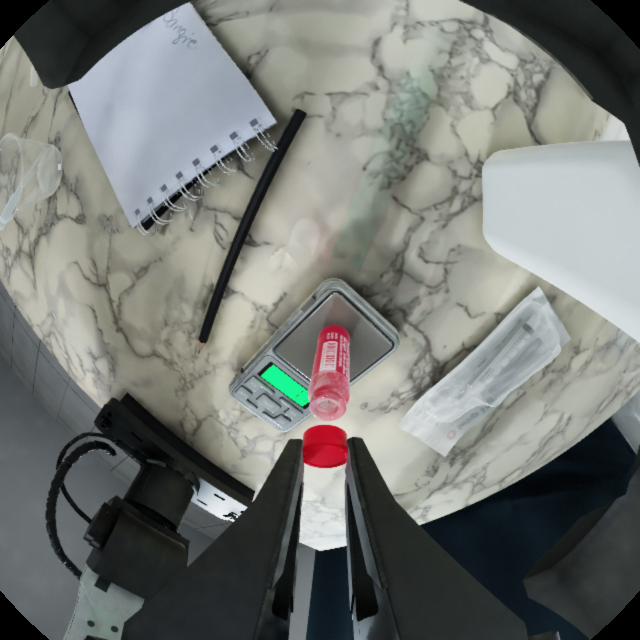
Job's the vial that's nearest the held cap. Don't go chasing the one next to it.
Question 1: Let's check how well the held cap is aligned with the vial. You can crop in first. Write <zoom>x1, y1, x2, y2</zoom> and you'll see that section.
<zoom>260, 340, 390, 470</zoom>
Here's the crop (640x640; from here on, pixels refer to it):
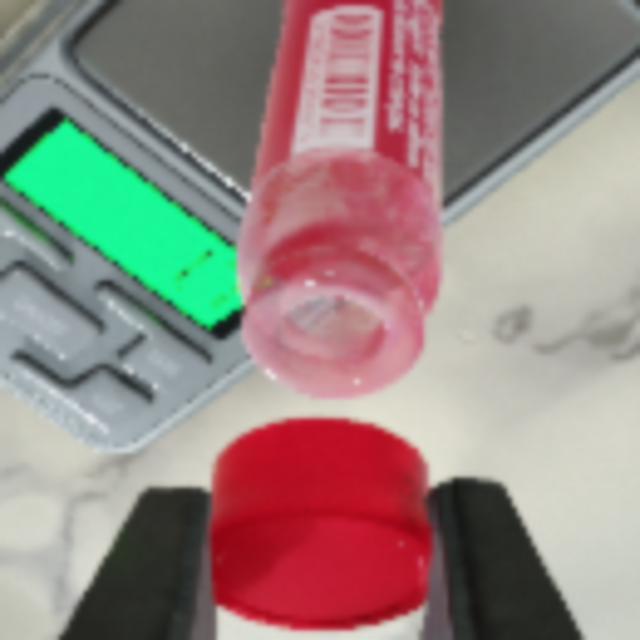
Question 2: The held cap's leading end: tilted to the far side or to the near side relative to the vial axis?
near side
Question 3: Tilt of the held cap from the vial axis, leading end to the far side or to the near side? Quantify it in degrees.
near side, 8.1 degrees
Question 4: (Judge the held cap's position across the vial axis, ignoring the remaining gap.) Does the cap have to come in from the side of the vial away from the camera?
No
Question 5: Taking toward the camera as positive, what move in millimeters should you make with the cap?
-3.2 mm
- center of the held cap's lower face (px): (320,474)
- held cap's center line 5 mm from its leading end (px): (320,531)
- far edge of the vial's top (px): (326,403)
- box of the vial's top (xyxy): [241, 272, 423, 403]
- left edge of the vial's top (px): (240,332)
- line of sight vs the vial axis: 43.7 degrees
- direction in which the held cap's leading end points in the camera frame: [0.02, -0.56, 0.83]
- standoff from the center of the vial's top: 18.1 mm
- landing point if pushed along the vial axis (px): (336,313)
